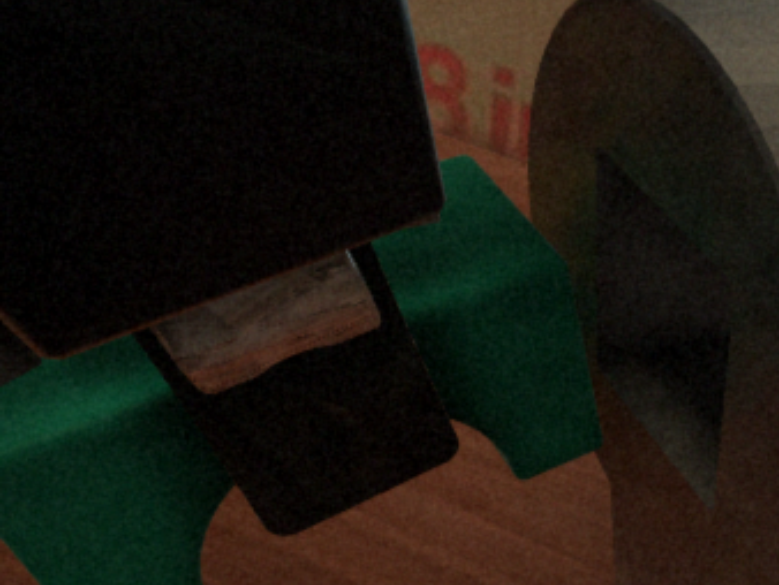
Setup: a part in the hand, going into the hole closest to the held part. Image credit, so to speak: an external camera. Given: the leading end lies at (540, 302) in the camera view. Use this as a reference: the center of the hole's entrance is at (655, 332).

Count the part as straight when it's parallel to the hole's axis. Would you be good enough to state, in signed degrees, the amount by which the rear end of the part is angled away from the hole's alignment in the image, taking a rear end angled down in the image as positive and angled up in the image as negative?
+7°
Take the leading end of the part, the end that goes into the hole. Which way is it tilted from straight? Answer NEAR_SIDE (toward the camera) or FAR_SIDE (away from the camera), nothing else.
NEAR_SIDE
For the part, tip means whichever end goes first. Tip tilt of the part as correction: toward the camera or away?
As correction, the tip should be tilted 5° away from the camera.
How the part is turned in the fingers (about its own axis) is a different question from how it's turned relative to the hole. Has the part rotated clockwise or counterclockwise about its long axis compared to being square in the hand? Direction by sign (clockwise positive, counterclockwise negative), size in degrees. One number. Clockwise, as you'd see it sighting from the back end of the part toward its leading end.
-1
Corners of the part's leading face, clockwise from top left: (469, 148), (570, 259), (608, 449), (517, 335)
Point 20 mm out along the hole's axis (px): (491, 372)
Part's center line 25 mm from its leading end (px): (343, 372)
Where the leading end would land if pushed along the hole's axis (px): (586, 292)
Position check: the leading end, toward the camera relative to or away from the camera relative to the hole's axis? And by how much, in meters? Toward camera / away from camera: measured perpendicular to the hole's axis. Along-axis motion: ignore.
0.019 m away
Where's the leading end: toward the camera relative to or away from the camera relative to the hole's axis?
Away
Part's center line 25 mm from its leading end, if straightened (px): (335, 346)
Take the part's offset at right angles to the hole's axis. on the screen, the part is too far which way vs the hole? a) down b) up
b
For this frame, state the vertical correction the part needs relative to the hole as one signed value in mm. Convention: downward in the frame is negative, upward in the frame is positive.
-7 mm
